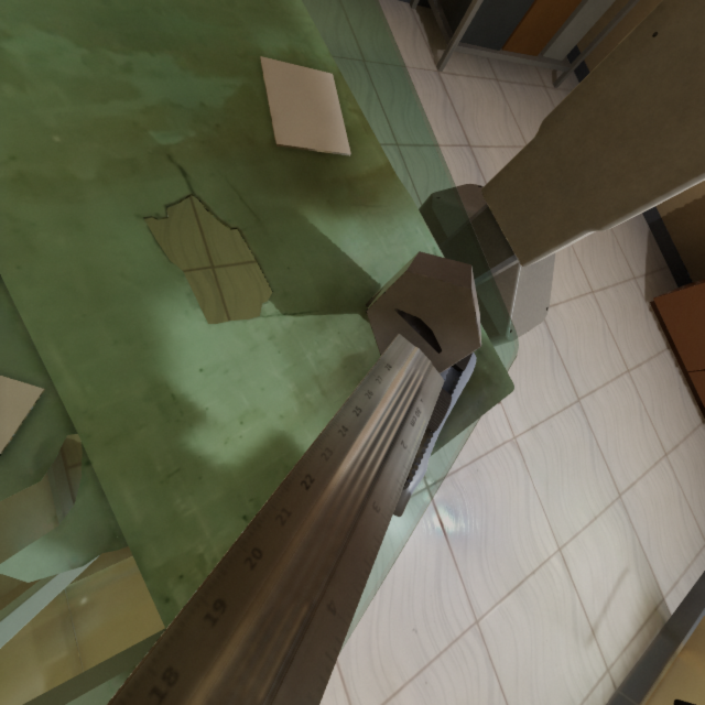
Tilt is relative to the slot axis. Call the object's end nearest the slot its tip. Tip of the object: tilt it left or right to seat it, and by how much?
Left by 7°

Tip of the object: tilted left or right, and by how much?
Right by 7°

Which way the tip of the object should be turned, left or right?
It should be turned to the left.

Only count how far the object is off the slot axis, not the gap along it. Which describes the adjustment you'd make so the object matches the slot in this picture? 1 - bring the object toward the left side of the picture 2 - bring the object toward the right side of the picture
1

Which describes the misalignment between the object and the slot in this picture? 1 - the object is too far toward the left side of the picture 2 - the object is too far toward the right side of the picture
2

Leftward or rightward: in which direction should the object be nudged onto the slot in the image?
Leftward
